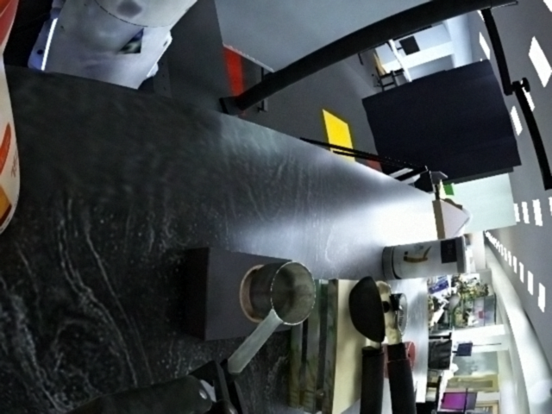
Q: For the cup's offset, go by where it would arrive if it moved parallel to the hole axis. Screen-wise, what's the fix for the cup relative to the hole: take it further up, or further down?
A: Take it further down on the screen.

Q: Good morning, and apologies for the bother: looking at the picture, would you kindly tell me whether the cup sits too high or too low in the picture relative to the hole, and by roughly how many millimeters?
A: Too high, by 1.6 mm

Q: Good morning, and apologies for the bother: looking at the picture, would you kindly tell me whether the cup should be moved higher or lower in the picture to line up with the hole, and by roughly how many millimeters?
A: Lower, by 1.6 mm

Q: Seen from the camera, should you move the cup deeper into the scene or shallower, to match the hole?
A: Deeper

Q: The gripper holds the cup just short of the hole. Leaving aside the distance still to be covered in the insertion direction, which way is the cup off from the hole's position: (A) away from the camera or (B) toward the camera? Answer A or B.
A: B

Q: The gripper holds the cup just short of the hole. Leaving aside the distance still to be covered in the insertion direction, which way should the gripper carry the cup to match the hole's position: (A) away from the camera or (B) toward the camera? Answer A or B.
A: A

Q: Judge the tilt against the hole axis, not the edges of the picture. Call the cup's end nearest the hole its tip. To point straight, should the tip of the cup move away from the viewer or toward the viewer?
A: toward

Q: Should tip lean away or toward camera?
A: toward

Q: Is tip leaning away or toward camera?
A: away
